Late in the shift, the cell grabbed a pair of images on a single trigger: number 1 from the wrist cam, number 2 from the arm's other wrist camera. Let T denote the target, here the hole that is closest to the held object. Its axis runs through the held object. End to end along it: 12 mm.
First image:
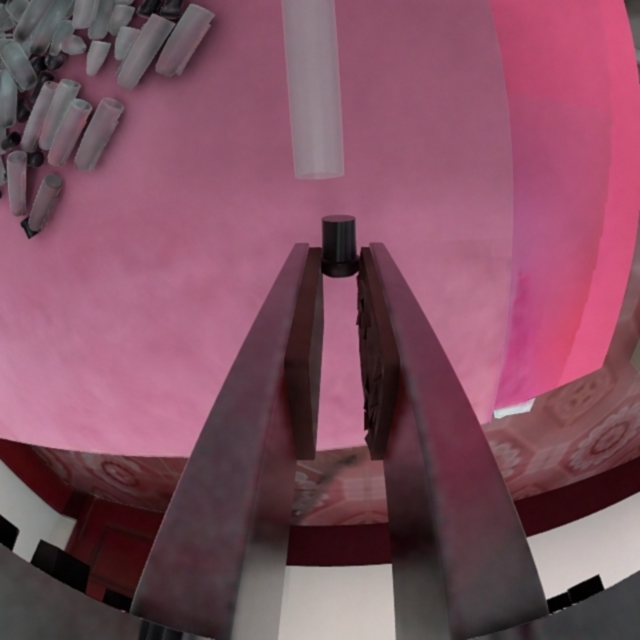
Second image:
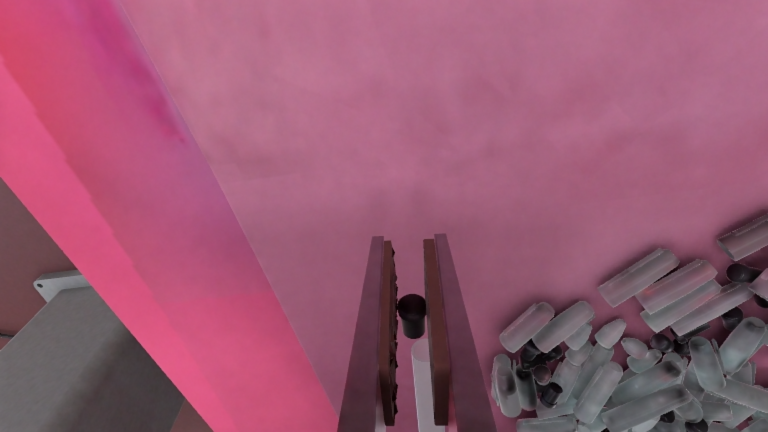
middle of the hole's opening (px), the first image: (319, 175)
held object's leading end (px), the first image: (338, 218)
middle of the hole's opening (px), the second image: (426, 350)
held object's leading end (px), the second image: (413, 329)
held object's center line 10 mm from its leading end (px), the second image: (412, 307)
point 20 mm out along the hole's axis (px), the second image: (422, 302)
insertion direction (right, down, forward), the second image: [0.10, 0.85, 0.51]
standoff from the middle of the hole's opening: 9.1 mm
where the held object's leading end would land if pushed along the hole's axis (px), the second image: (415, 350)
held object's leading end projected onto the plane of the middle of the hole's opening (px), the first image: (336, 174)
